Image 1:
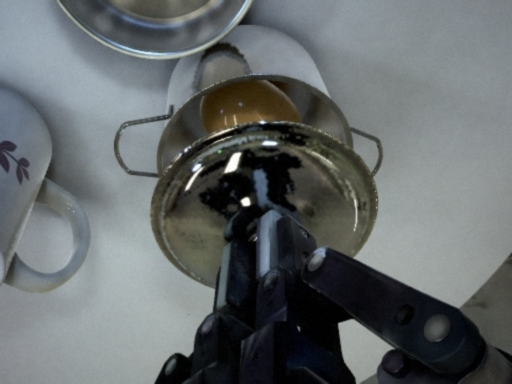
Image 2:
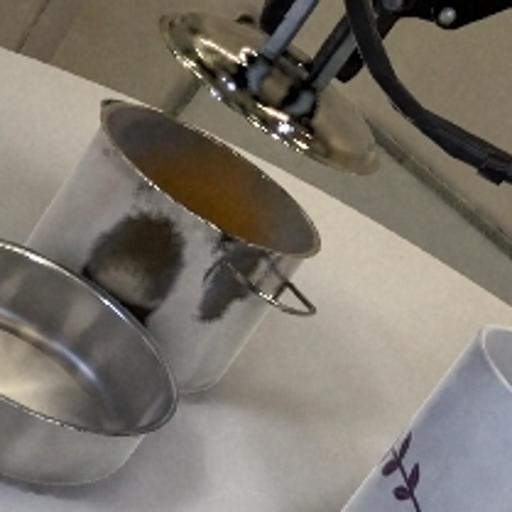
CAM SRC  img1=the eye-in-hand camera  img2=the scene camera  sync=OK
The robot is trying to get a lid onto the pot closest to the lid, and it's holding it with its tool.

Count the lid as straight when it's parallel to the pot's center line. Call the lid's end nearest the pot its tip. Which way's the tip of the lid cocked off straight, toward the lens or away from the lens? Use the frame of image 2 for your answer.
Away
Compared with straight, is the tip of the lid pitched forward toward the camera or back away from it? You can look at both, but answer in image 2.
The tip is pitched back away from the camera.
